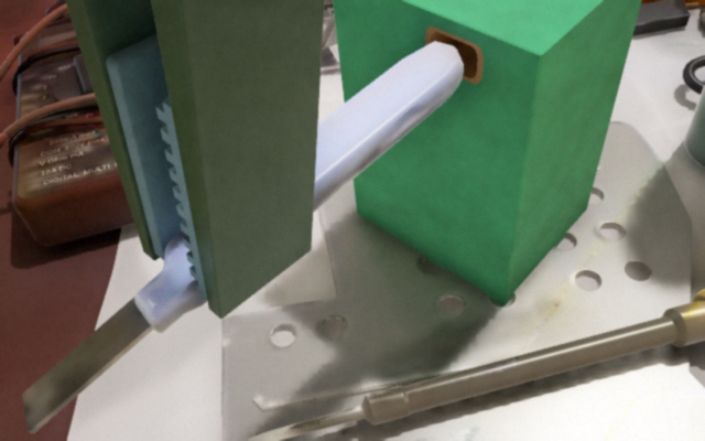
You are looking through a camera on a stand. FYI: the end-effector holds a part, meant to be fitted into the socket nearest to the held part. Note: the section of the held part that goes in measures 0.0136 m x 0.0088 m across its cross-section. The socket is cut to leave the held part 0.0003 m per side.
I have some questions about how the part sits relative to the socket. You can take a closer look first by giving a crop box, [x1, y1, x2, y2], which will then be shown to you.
[270, 0, 480, 210]
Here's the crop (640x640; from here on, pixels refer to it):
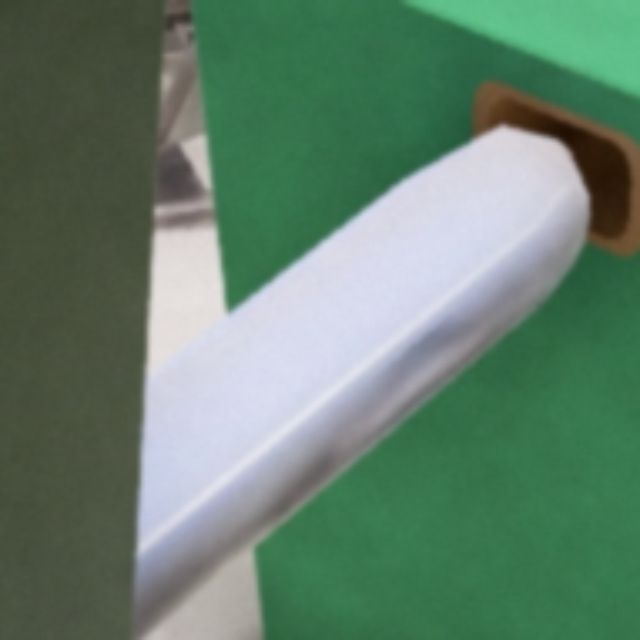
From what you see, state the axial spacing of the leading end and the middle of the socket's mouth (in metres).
0.0007 m
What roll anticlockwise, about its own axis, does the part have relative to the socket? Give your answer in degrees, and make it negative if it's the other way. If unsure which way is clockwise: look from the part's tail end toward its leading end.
-10
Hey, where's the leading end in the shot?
x=556, y=169
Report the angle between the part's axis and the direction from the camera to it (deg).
50°
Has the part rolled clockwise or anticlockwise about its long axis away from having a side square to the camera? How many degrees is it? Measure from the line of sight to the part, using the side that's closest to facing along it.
Anticlockwise, 30°
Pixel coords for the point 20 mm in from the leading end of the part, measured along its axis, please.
x=394, y=299
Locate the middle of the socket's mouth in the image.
x=558, y=168
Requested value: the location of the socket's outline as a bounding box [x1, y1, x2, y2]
[488, 97, 631, 239]
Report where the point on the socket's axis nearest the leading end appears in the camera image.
x=552, y=173
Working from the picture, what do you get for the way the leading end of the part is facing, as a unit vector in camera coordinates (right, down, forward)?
[0.68, -0.60, 0.42]
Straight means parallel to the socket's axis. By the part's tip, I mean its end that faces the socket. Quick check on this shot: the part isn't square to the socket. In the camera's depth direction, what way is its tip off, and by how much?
Toward the camera, 2°
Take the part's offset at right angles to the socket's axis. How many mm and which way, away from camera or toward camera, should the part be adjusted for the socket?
0.6 mm away from the camera.
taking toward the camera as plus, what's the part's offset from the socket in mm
+0.6 mm
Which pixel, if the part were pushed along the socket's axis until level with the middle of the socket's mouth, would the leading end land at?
x=561, y=164
